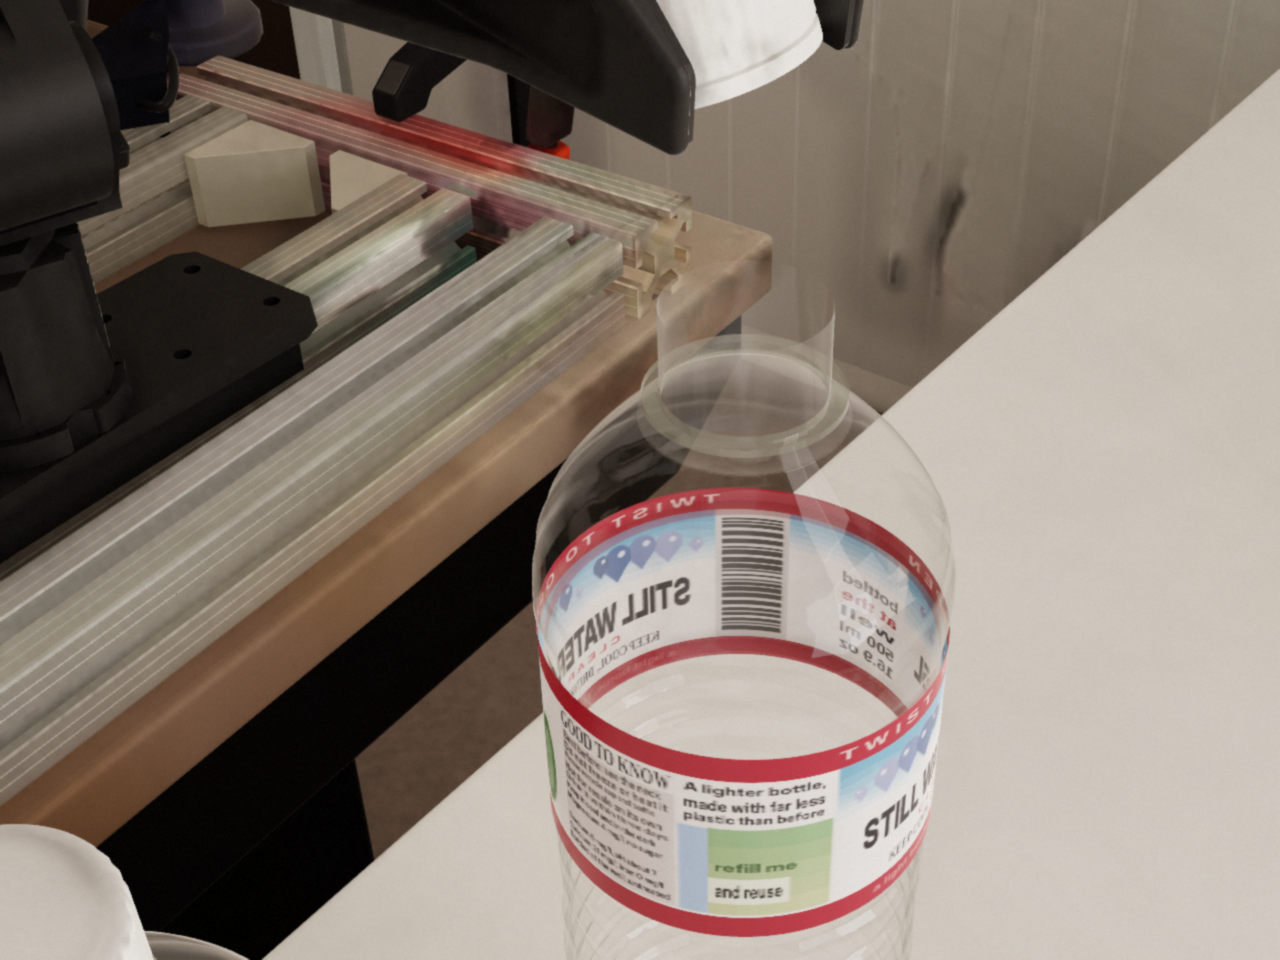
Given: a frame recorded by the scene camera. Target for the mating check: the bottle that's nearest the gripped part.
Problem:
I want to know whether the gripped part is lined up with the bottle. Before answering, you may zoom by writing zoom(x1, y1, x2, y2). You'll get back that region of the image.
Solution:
zoom(470, 0, 1190, 720)
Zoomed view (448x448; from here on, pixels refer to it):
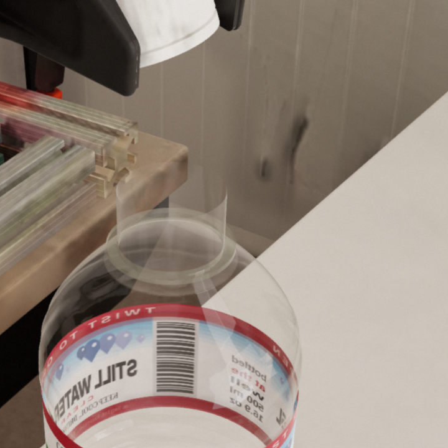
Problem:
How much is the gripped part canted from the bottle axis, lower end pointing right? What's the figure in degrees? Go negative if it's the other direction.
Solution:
+17
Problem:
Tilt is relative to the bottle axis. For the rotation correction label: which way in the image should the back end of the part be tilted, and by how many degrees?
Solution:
Right, 17°
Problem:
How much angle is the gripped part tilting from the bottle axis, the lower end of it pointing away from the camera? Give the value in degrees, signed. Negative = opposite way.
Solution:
-6
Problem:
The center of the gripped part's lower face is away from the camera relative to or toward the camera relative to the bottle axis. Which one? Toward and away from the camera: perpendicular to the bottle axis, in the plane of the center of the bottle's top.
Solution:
away
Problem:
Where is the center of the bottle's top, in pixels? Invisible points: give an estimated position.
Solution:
[170, 241]
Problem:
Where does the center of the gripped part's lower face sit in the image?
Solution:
[152, 42]
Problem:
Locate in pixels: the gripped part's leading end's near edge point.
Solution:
[149, 65]
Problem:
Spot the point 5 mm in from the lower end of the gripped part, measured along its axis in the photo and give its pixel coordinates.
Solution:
[144, 18]
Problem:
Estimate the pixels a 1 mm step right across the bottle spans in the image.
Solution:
4.4
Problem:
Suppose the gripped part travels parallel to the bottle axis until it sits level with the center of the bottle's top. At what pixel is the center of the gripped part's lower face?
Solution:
[153, 236]
